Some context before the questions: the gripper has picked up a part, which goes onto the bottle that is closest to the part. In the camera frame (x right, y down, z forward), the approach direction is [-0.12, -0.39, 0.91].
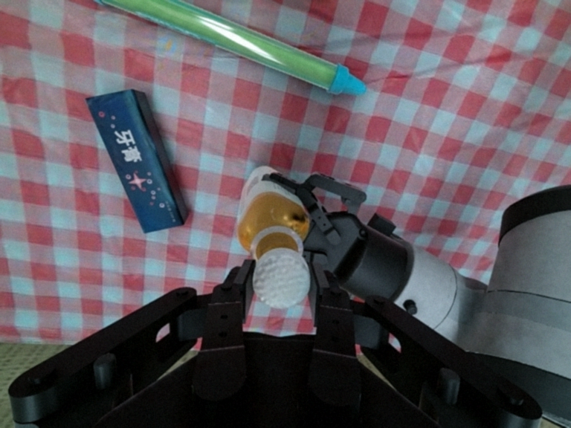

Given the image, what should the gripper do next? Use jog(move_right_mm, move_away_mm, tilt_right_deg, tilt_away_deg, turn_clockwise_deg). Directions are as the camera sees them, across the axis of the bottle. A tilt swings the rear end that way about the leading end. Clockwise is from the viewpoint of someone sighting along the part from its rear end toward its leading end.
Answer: jog(-0.7, 3.4, 5, 14, 0)
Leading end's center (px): (281, 273)
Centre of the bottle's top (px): (278, 258)
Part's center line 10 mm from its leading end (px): (281, 280)
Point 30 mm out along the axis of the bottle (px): (282, 284)
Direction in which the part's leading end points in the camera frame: [0.00, -0.17, 0.99]
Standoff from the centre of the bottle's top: 23.2 mm
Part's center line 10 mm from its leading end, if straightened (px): (283, 283)
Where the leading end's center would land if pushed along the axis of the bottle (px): (278, 254)
